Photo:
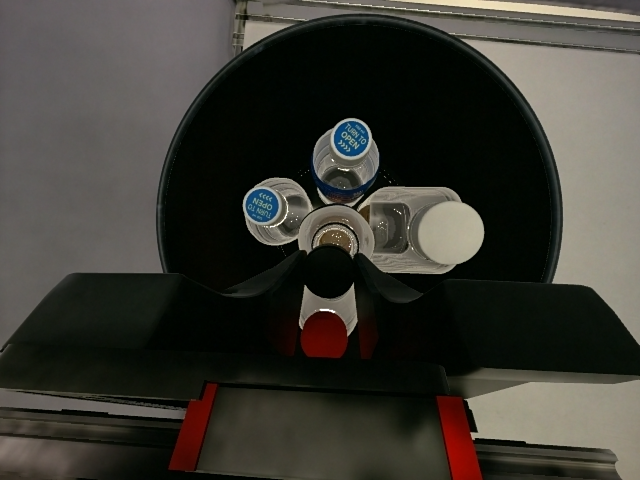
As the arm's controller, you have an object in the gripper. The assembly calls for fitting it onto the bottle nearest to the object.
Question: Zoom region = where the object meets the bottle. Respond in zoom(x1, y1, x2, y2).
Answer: zoom(260, 210, 400, 350)
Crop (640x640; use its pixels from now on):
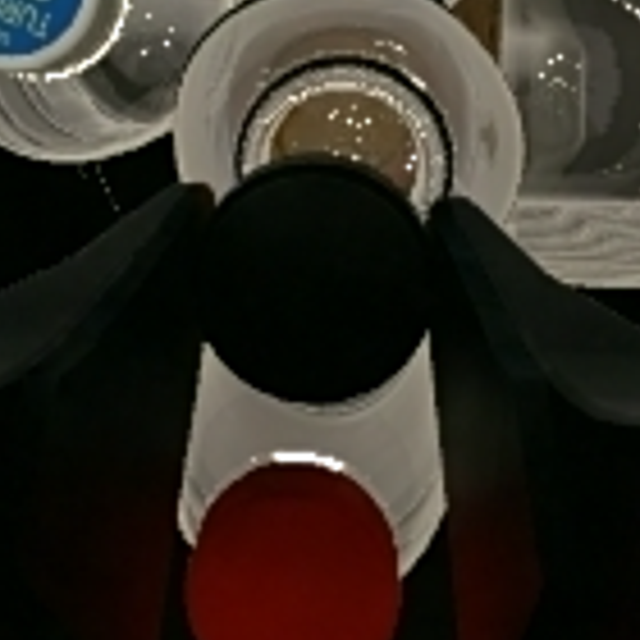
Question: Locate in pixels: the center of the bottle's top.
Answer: (341, 173)
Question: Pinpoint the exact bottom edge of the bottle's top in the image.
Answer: (341, 268)
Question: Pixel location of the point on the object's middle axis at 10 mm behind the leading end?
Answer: (312, 284)
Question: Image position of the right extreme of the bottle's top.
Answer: (438, 174)
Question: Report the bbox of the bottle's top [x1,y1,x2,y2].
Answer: [246, 77, 438, 267]
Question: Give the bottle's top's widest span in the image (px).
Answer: 192
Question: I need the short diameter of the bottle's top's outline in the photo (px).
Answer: 186
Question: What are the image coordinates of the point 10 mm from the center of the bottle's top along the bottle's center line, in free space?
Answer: (340, 181)
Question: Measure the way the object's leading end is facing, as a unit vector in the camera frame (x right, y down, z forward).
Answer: [0.07, -0.09, 0.99]
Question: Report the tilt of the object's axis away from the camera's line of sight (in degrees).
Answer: 12.1
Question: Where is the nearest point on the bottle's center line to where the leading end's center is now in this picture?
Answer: (341, 174)
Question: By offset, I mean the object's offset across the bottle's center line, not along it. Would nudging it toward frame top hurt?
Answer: No
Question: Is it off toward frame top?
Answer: No
